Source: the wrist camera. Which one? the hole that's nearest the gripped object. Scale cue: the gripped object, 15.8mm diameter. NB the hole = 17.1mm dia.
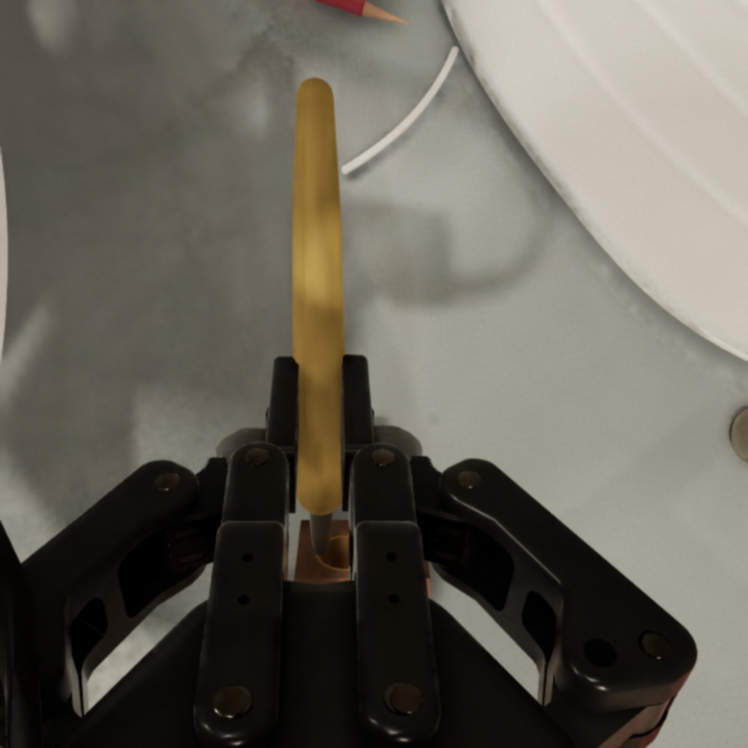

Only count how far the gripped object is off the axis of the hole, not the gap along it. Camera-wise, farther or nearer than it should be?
Nearer

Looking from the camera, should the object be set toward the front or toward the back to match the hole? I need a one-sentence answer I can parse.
It should be set toward the back.

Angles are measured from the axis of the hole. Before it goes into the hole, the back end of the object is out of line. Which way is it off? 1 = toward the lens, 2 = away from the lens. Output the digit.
1

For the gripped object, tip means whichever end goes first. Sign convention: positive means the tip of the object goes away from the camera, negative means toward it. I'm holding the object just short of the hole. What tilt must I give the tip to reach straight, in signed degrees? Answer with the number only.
-5

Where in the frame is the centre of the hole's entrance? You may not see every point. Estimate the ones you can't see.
(346, 552)

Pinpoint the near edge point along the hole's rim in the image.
(347, 569)

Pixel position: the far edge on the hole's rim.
(346, 536)

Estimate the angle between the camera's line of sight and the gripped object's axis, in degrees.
52°

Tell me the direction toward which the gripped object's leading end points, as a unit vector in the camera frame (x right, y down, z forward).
[-0.02, 0.90, 0.43]

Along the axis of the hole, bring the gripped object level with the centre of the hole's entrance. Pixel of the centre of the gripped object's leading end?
(321, 556)
